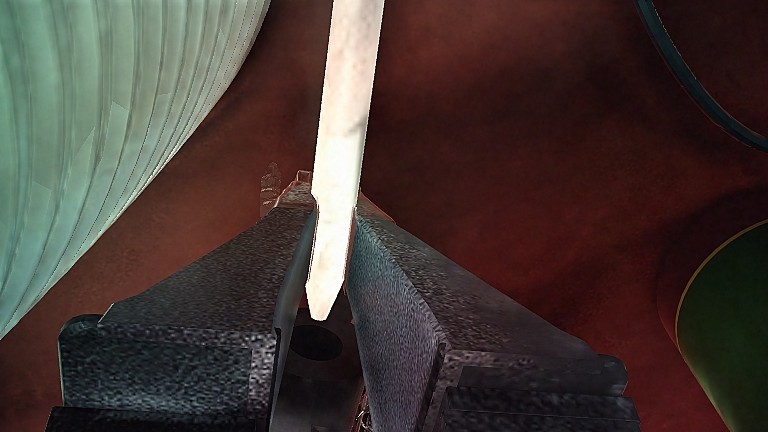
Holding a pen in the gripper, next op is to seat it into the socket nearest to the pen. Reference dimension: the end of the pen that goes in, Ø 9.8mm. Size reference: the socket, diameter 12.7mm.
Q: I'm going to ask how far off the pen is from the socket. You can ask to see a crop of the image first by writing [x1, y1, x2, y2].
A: [230, 170, 460, 400]
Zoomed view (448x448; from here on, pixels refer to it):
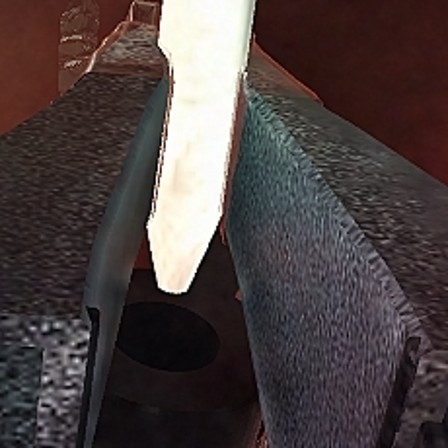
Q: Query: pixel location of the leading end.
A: (172, 285)
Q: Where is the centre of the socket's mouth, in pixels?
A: (165, 335)
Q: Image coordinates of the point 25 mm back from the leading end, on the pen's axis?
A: (198, 82)
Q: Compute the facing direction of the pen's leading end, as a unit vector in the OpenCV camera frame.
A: [-0.14, 0.93, 0.34]
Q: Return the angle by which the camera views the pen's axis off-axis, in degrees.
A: 63°
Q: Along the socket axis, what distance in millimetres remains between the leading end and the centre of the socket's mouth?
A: 3 mm
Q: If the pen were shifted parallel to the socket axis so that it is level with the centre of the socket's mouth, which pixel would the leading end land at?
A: (167, 309)
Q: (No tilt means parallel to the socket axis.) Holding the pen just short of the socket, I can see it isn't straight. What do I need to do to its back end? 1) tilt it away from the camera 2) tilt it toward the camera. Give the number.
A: 2
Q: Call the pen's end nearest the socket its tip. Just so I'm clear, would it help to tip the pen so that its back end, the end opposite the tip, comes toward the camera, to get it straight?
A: Yes
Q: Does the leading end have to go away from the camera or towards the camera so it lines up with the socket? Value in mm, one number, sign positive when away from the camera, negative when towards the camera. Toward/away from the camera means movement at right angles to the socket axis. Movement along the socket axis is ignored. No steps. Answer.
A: -5
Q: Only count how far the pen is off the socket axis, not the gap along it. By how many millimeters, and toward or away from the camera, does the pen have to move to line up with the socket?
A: 5 mm toward the camera.
